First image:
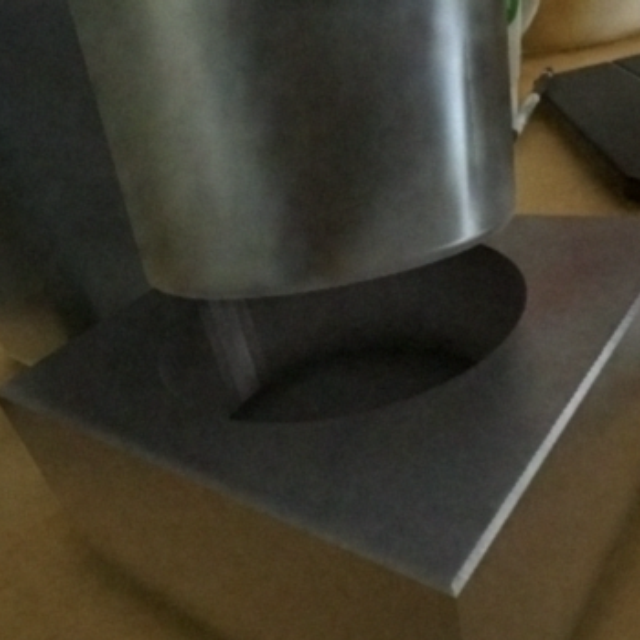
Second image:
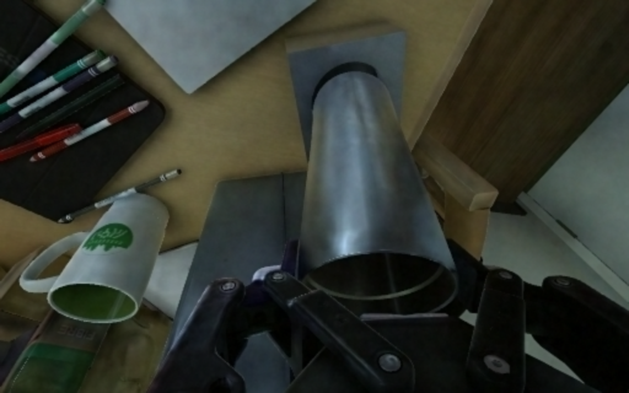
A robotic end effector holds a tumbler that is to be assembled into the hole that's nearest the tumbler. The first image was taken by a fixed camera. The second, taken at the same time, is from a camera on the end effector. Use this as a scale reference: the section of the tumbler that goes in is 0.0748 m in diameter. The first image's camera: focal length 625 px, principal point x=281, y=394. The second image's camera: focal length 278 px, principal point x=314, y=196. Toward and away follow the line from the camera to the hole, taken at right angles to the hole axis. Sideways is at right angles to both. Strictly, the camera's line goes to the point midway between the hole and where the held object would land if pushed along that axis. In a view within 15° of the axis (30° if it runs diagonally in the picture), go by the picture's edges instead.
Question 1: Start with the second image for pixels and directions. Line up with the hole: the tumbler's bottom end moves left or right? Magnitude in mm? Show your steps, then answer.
Leading end at x=351, y=109, hole at x=350, y=103
Gap along the axis ≈ 14.3 mm
Pushed straight in, it lands at x=348, y=103
Its miss has a component of 1.5 px left
Scale that way ≈ 1.02 px/mm
Offset = 1.5 / 1.02 = 1.5 mm
=> right, 1.5 mm

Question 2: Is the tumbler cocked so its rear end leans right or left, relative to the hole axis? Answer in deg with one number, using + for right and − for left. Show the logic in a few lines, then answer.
Leading end at x=351, y=109
50 mm back along its center line: x=355, y=138
If it were straight, that would be at x=364, y=133
The difference has a component of 10.9 px left
At about 1.21 px/mm, that's 10.9 / 1.21 = 9.0 mm
Its rear end leans asin(9.0 / 50) = 10° that way, so its leading end points right
=> -10

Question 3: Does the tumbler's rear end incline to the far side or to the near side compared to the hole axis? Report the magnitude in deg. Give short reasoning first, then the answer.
Leading end at x=351, y=109
50 mm back along its center line: x=355, y=138
If it were straight, that would be at x=364, y=133
The difference has a component of 0.0 px to the near side
At about 1.0 px/mm, that's 0.0 / 1.0 = 0.0 mm
Its rear end leans asin(0.0 / 50) = 0° that way
=> 0°
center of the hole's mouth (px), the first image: x=332, y=309
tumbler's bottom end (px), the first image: x=325, y=244
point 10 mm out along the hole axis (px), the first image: x=322, y=267
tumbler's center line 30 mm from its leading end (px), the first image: x=299, y=87
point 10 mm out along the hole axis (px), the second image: x=352, y=107
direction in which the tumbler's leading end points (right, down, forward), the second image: [0.03, -0.71, 0.70]
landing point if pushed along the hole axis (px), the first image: x=338, y=305

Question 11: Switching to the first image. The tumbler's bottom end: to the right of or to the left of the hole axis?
right

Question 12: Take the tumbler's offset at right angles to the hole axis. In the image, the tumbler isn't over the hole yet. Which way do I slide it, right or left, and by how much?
Left, 1.6 mm
